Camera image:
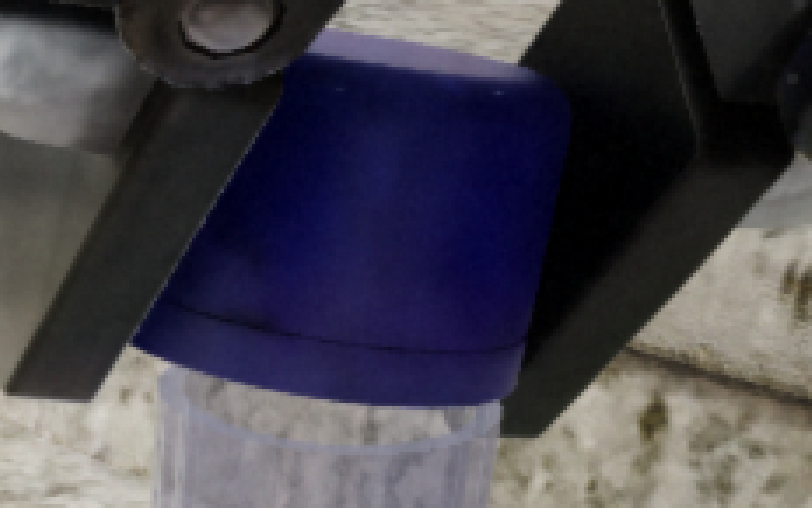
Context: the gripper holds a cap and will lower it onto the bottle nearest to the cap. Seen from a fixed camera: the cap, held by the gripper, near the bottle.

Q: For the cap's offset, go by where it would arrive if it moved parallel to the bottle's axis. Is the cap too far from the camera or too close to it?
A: Too far from the camera, by 2 mm.
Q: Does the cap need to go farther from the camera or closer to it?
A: Closer to the camera, by 2 mm.
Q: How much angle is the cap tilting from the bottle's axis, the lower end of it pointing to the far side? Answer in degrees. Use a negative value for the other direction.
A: -5
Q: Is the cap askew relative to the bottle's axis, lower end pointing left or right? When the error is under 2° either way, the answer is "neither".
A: Left
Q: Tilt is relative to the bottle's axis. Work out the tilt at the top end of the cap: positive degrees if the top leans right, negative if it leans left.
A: +6°
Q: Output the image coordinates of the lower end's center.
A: [304, 348]
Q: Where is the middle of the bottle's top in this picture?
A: [328, 393]
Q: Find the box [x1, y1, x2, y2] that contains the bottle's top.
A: [158, 341, 501, 454]
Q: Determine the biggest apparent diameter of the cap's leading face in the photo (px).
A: 424 px
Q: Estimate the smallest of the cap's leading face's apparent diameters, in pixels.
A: 91 px
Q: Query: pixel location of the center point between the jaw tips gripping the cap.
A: [258, 320]
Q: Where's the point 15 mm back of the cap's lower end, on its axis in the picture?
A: [344, 145]
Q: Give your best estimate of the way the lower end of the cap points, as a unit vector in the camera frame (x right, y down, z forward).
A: [-0.14, 0.93, 0.35]
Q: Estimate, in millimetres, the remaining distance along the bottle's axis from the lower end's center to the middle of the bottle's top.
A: 3 mm
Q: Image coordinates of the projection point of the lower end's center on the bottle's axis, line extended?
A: [331, 357]
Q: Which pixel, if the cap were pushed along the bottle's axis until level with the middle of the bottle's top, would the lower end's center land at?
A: [301, 384]
